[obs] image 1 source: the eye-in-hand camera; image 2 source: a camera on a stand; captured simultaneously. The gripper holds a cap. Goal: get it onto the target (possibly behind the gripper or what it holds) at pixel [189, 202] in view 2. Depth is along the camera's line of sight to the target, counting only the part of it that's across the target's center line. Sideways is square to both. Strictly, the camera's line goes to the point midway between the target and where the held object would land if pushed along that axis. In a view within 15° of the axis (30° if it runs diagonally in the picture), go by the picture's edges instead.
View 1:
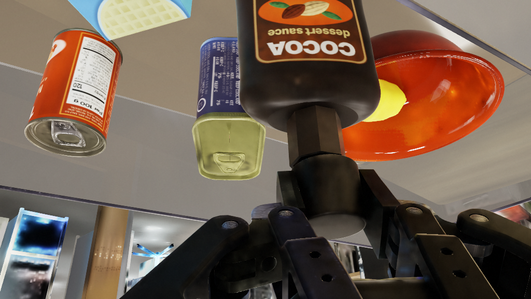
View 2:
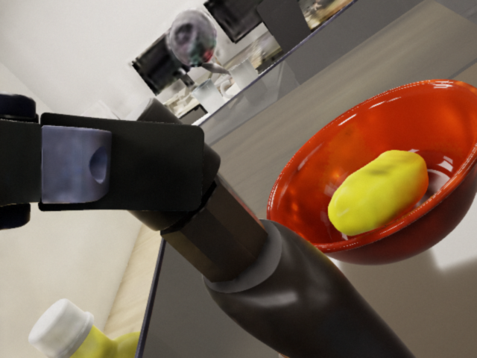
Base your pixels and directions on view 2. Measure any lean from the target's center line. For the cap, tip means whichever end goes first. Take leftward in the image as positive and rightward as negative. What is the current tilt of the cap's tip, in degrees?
-4°
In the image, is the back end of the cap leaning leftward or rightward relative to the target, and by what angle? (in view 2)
Leftward, 4°
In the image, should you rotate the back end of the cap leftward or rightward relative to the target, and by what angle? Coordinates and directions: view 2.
Rightward, 4°
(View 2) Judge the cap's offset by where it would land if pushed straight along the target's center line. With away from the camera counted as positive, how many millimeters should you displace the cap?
-2.7 mm
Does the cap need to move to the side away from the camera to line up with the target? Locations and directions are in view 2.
No
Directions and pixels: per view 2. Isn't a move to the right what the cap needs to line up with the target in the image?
No
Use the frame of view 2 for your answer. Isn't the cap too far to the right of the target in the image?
Yes
